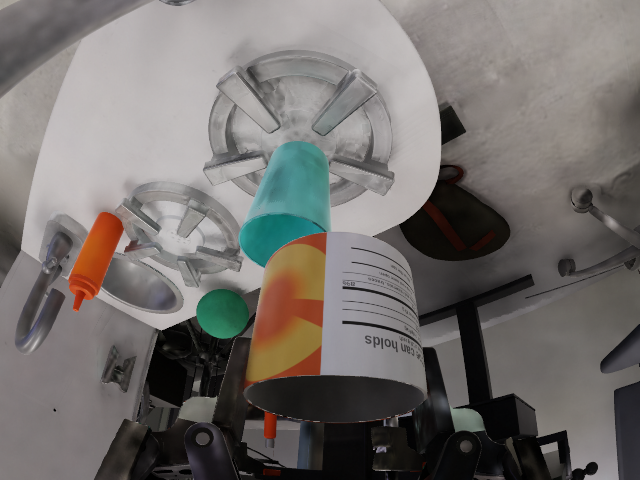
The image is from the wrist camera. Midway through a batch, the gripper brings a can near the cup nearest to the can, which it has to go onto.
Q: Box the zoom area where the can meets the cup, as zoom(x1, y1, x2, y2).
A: zoom(180, 140, 500, 460)
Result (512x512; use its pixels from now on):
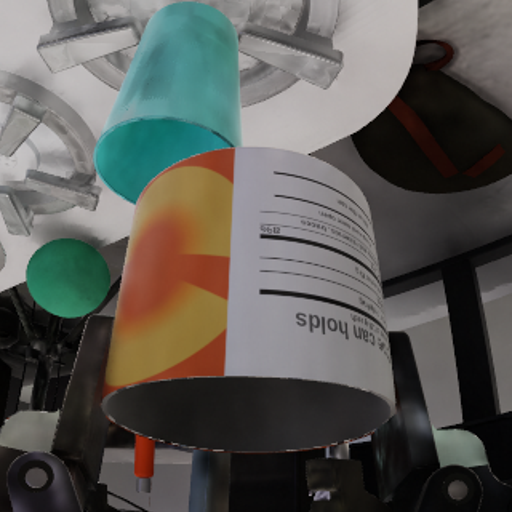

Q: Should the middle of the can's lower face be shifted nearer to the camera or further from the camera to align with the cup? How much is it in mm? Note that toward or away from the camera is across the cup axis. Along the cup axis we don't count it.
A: 9 mm further

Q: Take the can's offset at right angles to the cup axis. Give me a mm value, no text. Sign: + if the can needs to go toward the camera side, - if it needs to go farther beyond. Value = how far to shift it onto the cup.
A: -9

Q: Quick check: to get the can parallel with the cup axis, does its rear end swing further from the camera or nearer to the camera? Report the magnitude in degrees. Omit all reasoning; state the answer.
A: 4.0° further

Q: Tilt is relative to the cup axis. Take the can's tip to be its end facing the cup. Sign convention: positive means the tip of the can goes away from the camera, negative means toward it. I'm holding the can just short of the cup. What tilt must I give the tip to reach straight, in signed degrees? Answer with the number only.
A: -4.0
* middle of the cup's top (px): [168, 171]
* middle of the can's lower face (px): [252, 227]
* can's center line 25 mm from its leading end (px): [250, 308]
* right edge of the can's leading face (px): [364, 236]
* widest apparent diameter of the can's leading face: 234 px
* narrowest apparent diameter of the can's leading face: 143 px
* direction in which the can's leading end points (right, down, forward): [0.05, -0.72, 0.69]
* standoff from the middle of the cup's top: 24 mm
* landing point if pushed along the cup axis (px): [254, 161]
